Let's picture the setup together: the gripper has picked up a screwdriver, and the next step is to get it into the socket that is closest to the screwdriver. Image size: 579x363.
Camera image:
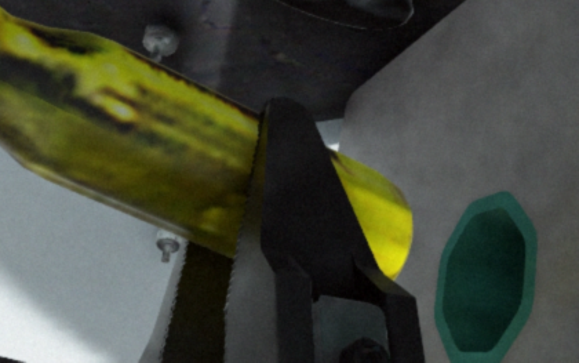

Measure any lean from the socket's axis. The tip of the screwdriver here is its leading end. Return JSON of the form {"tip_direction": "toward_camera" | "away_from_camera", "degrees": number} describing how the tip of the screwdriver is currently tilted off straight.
{"tip_direction": "away_from_camera", "degrees": 7.7}

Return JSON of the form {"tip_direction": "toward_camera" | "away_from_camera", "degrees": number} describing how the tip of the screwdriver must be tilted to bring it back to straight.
{"tip_direction": "toward_camera", "degrees": 7.7}

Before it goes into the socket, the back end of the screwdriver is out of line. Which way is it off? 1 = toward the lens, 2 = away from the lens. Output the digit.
1

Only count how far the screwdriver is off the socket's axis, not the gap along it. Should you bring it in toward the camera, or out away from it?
Out away from it

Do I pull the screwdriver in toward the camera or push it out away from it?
Push it out away from the camera, 3.5 mm.

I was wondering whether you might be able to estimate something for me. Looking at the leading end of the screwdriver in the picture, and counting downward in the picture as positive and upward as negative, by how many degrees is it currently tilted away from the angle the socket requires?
+7.6°

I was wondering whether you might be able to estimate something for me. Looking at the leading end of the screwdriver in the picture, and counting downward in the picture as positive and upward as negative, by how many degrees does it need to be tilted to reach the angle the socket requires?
-7.6°

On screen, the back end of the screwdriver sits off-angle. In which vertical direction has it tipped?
Up
